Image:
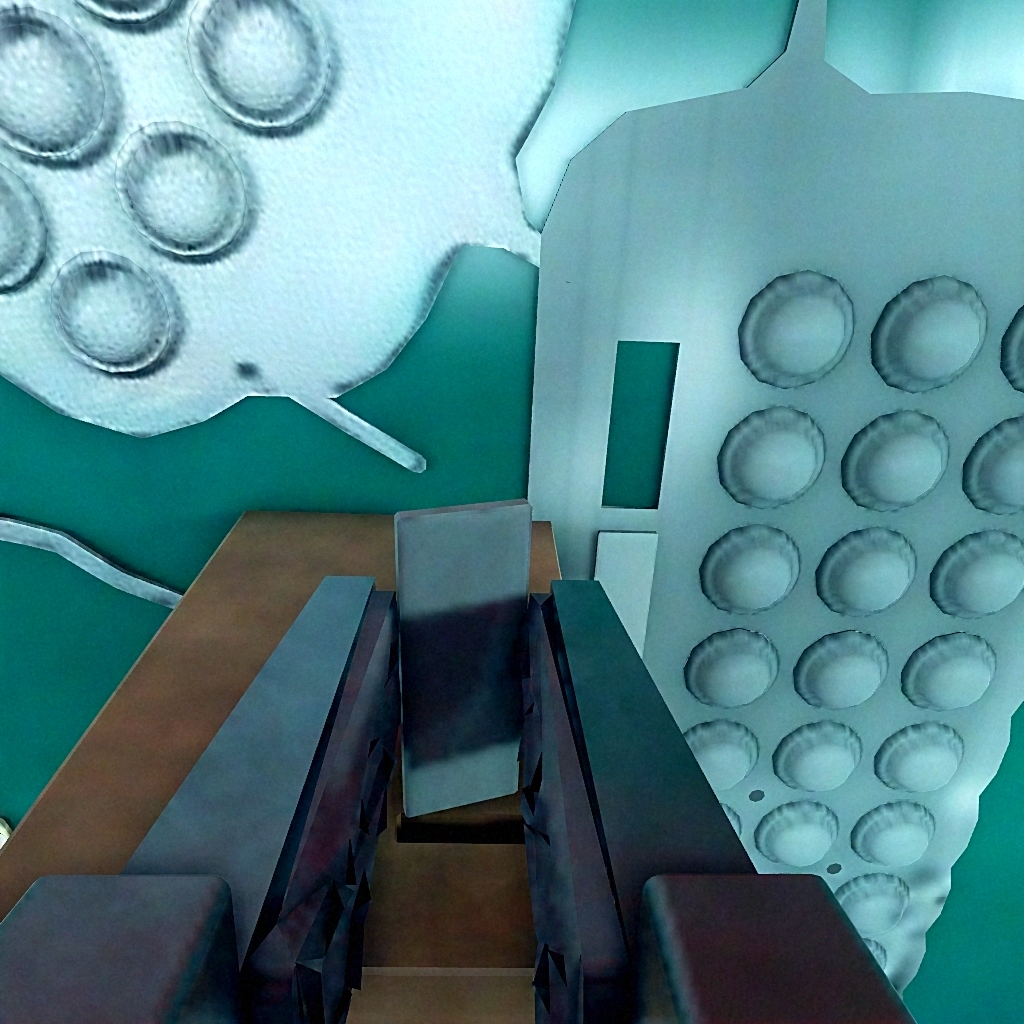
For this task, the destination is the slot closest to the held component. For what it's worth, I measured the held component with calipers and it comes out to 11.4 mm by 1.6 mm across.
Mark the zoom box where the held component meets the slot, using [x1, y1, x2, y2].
[150, 390, 650, 890]
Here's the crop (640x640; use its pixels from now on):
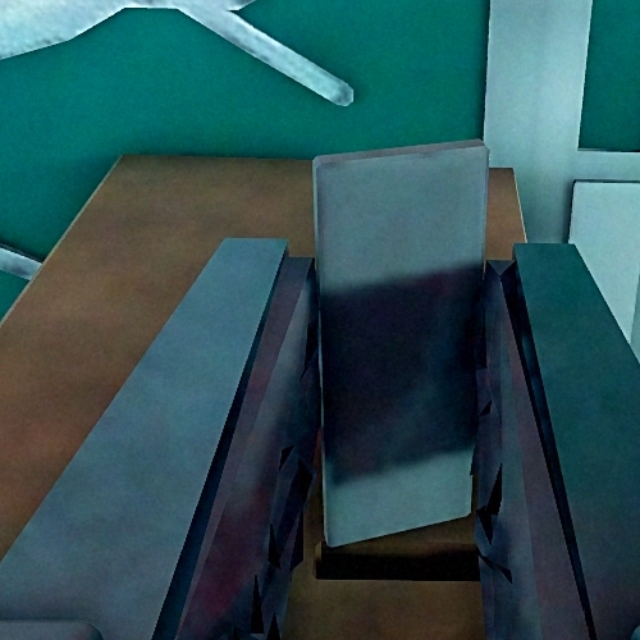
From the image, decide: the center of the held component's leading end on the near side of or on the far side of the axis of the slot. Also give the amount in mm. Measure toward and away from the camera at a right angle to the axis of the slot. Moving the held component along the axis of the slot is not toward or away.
Far side, 1.0 mm
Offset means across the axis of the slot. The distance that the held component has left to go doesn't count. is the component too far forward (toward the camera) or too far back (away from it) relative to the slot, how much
too far back, 1.0 mm
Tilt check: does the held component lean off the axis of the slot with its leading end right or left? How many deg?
Right, 1°
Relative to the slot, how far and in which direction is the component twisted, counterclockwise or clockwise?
It's twisted 17° counterclockwise.
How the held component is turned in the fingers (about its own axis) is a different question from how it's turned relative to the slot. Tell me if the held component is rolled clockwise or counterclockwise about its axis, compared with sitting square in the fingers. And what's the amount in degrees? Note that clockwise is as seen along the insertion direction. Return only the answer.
Counterclockwise, 17°
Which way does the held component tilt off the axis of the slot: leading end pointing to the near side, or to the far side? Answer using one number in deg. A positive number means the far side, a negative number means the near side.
1
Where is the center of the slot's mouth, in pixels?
(401, 560)
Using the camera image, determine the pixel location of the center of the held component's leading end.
(398, 525)
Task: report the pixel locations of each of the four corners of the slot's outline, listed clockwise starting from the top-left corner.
(316, 541), (486, 543), (488, 581), (311, 579)
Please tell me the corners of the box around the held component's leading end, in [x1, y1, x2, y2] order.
[323, 502, 471, 550]
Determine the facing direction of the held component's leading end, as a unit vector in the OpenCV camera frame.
[-0.04, 0.91, 0.42]
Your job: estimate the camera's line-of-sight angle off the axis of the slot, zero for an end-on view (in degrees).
43°
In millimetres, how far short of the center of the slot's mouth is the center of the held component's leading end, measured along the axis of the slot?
2.6 mm
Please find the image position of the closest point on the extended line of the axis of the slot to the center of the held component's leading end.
(401, 535)
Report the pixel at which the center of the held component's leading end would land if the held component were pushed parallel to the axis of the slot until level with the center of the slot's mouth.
(397, 551)
